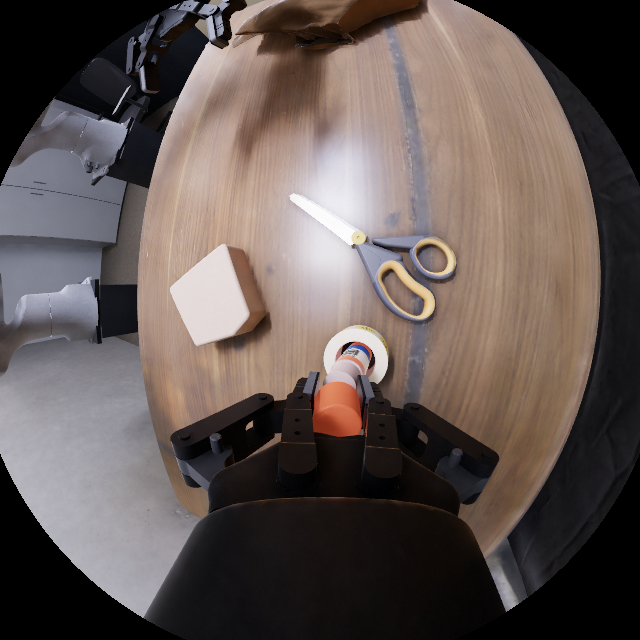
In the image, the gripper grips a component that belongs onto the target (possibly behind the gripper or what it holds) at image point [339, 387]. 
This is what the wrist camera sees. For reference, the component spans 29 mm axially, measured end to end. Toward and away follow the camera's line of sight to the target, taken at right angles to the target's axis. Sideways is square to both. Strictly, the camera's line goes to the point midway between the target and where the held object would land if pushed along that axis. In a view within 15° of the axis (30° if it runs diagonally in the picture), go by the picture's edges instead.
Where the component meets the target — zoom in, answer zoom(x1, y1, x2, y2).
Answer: zoom(290, 350, 390, 450)
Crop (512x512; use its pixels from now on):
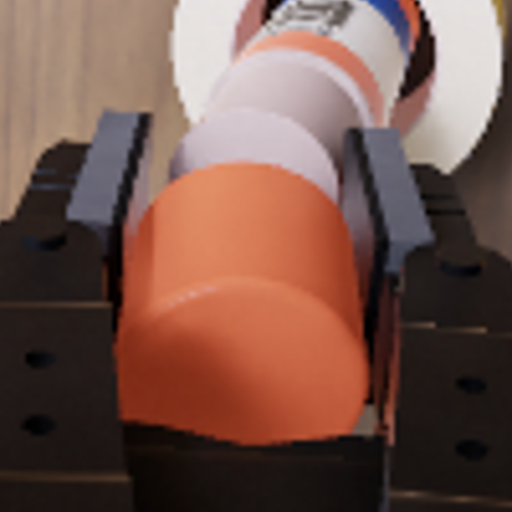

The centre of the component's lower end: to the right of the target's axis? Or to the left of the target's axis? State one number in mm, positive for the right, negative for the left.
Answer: +3.2

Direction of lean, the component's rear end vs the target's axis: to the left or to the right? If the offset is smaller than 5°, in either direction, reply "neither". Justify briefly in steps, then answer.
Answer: Leading end at x=242, y=258
20 mm back along its center line: x=240, y=347
If it were straight, that would be at x=200, y=333
The difference has a component of 41.6 px to the right
At about 9.17 px/mm, that's 41.6 / 9.17 = 4.5 mm
Its rear end leans asin(4.5 / 20) = 13° that way, so its leading end points to the left
Final answer: Right

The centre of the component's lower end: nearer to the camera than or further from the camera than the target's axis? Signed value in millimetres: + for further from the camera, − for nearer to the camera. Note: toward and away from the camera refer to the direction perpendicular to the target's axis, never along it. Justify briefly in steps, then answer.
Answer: Leading end at x=242, y=258, target at x=251, y=194
Gap along the axis ≈ 14.3 mm
Pushed straight on, it lands at x=267, y=214
Its miss has a component of 10.7 px further from the camera
Scale that way ≈ 6.74 px/mm
Offset = 10.7 / 6.74 = 1.6 mm
Final answer: +1.6
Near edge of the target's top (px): x=293, y=121
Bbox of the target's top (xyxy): [165, 109, 340, 274]
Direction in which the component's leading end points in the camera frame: [0.08, -0.17, 0.98]
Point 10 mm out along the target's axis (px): x=234, y=222
